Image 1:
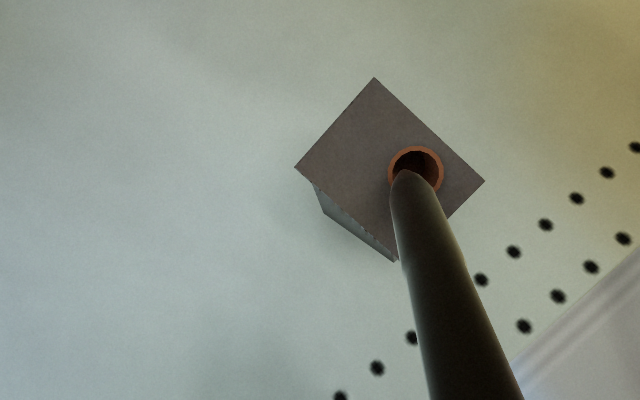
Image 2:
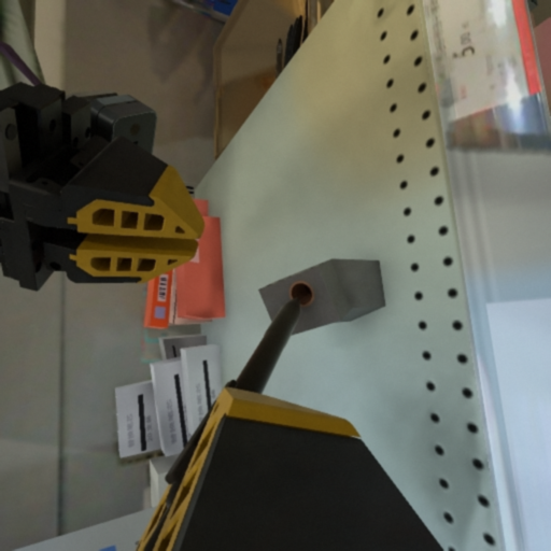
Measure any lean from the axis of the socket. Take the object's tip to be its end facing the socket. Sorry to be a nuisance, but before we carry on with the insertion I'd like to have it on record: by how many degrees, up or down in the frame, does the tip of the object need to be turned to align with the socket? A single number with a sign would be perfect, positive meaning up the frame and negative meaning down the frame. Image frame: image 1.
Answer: -12°
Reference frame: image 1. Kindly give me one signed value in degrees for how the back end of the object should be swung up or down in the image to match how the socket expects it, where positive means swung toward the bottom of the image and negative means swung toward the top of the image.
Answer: -12°
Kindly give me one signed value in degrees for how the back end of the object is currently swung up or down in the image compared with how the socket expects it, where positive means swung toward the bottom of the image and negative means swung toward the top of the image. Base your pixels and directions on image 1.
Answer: +12°
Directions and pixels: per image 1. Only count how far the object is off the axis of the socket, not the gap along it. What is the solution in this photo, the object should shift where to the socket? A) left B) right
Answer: B
